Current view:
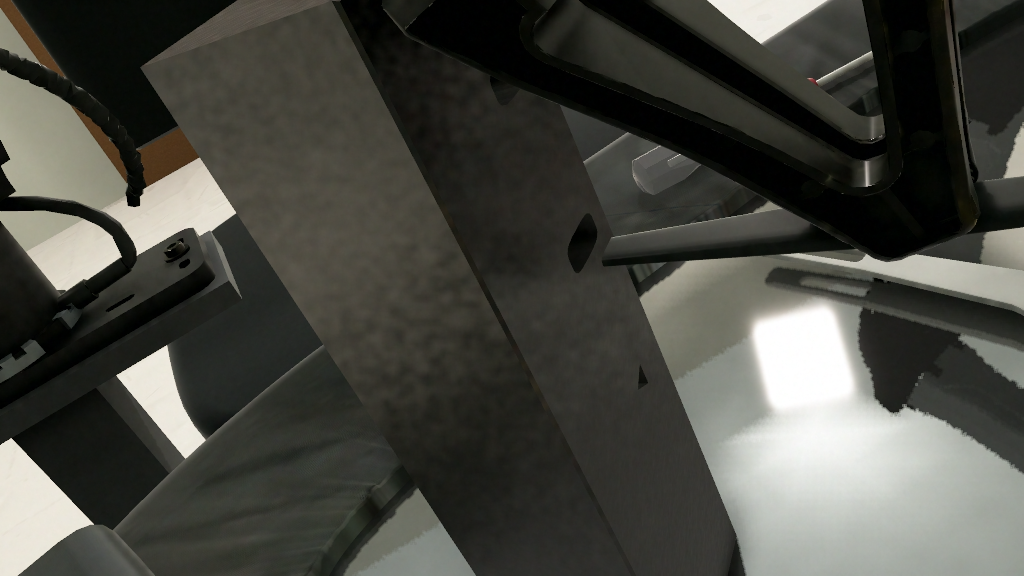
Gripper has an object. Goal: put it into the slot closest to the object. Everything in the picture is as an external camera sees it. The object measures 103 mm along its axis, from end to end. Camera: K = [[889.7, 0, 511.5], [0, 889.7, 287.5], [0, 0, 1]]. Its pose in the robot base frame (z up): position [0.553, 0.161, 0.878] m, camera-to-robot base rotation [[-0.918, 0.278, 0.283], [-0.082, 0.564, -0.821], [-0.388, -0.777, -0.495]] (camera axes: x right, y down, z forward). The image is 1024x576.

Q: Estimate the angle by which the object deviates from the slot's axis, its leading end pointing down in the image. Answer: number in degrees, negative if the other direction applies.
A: 0
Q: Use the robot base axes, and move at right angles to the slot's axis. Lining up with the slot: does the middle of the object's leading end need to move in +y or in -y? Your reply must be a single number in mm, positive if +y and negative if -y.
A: -4.0
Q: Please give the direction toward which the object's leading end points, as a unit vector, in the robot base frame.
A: [0.96, -0.29, 0.01]
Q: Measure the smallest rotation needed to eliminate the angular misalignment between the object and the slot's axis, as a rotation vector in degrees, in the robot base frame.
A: [0, 1, -1]
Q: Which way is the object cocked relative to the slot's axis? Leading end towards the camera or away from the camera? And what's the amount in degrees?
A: Towards, 1°
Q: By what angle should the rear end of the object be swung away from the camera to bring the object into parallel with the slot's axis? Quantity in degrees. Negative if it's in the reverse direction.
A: -1
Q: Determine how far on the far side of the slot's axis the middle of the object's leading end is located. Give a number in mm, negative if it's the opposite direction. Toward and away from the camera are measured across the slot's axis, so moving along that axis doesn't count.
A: -3.7
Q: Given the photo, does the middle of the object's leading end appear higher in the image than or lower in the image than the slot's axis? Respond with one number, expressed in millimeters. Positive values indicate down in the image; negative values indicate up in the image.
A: 2.1
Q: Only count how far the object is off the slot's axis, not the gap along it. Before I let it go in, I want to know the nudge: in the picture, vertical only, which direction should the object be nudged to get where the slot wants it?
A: Up
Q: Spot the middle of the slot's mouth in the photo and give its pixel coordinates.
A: [582, 242]
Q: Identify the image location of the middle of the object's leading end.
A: [608, 251]
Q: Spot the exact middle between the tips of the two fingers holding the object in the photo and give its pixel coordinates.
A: [928, 218]
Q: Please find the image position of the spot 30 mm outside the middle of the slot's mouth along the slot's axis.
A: [749, 221]
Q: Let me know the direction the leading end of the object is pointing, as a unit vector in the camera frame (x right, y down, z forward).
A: [-0.86, 0.09, 0.51]
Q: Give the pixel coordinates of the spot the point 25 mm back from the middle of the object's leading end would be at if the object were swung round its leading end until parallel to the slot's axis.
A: [753, 234]
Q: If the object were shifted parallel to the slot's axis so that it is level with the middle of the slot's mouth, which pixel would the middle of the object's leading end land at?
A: [575, 255]
